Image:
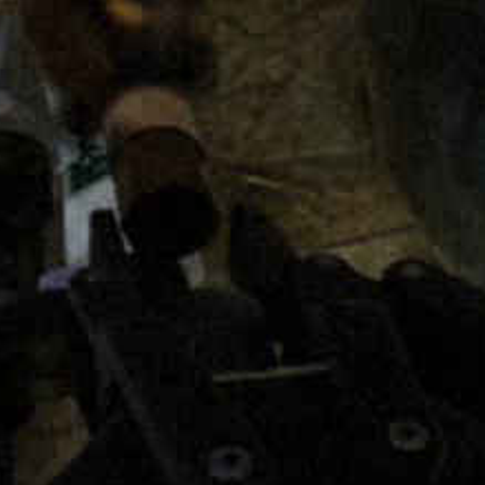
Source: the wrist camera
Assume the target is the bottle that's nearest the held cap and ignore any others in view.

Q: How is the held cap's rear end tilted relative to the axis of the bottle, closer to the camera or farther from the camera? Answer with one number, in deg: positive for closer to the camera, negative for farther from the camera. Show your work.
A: Leading end at [197, 327]
10 mm back along its center line: [204, 363]
If it were straight, that would be at [204, 361]
The difference has a component of 2.1 px farther from the camera
At about 2.75 px/mm, that's 2.1 / 2.75 = 0.8 mm
Its rear end leans asin(0.8 / 10) = 5° that way, so its leading end points closer to the camera
So: -5
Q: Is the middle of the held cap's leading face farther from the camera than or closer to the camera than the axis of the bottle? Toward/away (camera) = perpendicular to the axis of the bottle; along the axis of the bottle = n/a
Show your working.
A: Leading end at [197, 327], bottle at [172, 224]
Gap along the axis ≈ 25.7 mm
Pushed straight on, it lands at [180, 254]
Its miss has a component of 30.7 px farther from the camera
Scale that way ≈ 2.97 px/mm
Offset = 30.7 / 2.97 = 10.3 mm
So: Farther
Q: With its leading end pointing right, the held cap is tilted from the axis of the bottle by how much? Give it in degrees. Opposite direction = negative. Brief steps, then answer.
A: Leading end at [197, 327]
10 mm back along its center line: [204, 363]
If it were straight, that would be at [204, 361]
The difference has a component of 0.0 px left
At about 4.59 px/mm, that's 0.0 / 4.59 = 0.0 mm
Its rear end leans asin(0.0 / 10) = 0° that way
So: 0
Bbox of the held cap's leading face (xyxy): [130, 282, 262, 366]
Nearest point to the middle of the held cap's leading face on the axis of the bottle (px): [189, 298]
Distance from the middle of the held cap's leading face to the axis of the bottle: 10.4 mm
